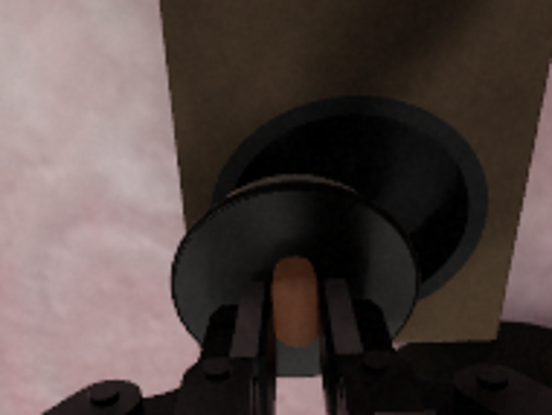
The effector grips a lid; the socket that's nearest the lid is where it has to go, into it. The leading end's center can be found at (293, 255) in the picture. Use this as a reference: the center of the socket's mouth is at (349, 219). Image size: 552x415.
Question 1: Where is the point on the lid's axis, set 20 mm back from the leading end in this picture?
(295, 309)
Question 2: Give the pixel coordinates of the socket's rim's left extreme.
(230, 232)
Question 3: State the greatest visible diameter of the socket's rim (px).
240 px
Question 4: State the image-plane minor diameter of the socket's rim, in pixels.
191 px
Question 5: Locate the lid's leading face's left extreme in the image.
(198, 265)
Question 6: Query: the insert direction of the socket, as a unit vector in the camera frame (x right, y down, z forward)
[-0.02, -0.53, 0.85]
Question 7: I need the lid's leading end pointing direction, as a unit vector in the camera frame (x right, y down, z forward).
[-0.01, -0.50, 0.86]
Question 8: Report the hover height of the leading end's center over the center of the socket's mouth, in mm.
3.5 mm
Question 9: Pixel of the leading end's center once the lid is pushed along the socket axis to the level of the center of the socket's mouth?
(293, 246)
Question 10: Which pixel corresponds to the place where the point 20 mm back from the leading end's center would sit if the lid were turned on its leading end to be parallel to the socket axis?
(297, 311)
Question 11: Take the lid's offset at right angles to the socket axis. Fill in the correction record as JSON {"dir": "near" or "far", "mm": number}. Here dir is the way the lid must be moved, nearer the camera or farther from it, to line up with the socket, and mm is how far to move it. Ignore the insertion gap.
{"dir": "near", "mm": 6.7}
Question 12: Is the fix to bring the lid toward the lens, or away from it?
Toward the lens, 6.7 mm.
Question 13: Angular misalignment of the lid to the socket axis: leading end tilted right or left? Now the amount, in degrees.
right, 0.5 deg
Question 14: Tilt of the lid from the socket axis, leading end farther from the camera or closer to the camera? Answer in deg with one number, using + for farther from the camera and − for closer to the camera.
1.8
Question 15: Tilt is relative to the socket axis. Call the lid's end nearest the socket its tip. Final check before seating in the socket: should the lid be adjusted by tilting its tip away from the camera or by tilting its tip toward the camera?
It should be adjusted by tilting its tip 1.8° toward the camera.
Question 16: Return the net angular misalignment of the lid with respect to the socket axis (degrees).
1.9 deg
